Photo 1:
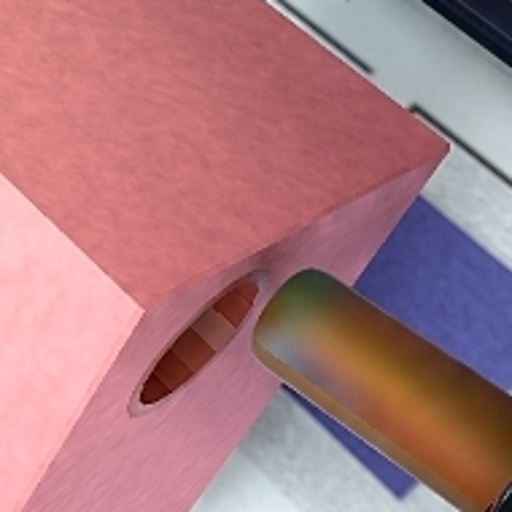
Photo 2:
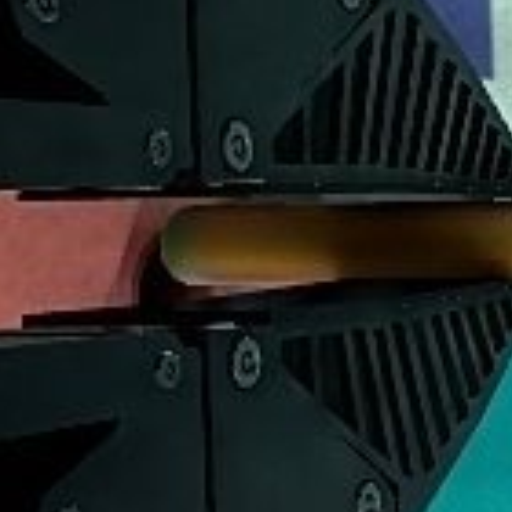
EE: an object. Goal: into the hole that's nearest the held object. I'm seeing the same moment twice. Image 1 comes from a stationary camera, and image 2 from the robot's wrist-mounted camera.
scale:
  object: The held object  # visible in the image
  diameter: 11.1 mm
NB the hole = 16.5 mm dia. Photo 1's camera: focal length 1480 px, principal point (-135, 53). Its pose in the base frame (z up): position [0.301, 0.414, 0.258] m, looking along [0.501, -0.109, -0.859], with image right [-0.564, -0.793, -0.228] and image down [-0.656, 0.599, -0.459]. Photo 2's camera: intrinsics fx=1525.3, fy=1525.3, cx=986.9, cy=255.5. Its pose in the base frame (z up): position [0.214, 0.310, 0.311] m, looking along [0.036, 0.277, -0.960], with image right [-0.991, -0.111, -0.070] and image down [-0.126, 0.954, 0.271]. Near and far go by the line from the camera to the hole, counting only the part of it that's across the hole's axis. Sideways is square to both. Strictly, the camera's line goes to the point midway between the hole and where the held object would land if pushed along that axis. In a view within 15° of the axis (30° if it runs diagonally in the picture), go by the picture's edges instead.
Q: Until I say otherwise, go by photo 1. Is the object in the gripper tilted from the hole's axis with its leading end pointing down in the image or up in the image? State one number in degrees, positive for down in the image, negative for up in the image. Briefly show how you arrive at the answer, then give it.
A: Leading end at (278, 307)
20 mm back along its center line: (460, 436)
If it were straight, that would be at (445, 458)
The difference has a component of 26.0 px up in the image
At about 11.01 px/mm, that's 26.0 / 11.01 = 2.4 mm
Its rear end leans asin(2.4 / 20) = 7° that way, so its leading end points down in the image
Answer: 7

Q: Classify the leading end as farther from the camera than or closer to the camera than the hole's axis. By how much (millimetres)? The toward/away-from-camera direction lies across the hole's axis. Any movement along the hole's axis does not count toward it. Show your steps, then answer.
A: Photo 1: leading end at (278, 307), hole at (199, 343)
Photo 2: leading end at (183, 245), hole at (173, 294)
Let g be the gap along the axis, d the offset away from photo 1's camera, and s the offset downward in photo 1
s ≈ -7.9 mm
In photo 1 it looks 3.0 mm out along the axis: 0.98 g + 0.22 d + 0.01 s = 3.0
In photo 2 it looks -7.0 mm across the axis (down is positive): -0.52 d + 0.86 s = -7.0
Solving: g = 3.1 mm, d = 0.4 mm
Answer: 0.4 mm farther
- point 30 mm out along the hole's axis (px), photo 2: (378, 304)
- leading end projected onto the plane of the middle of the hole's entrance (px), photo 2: (161, 244)
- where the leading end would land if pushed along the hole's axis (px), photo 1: (254, 286)

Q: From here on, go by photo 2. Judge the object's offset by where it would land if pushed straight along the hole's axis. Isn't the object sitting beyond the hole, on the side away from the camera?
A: No

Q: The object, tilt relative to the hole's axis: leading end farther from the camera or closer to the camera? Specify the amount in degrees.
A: 8 degrees farther

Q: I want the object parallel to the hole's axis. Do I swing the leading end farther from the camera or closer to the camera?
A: closer
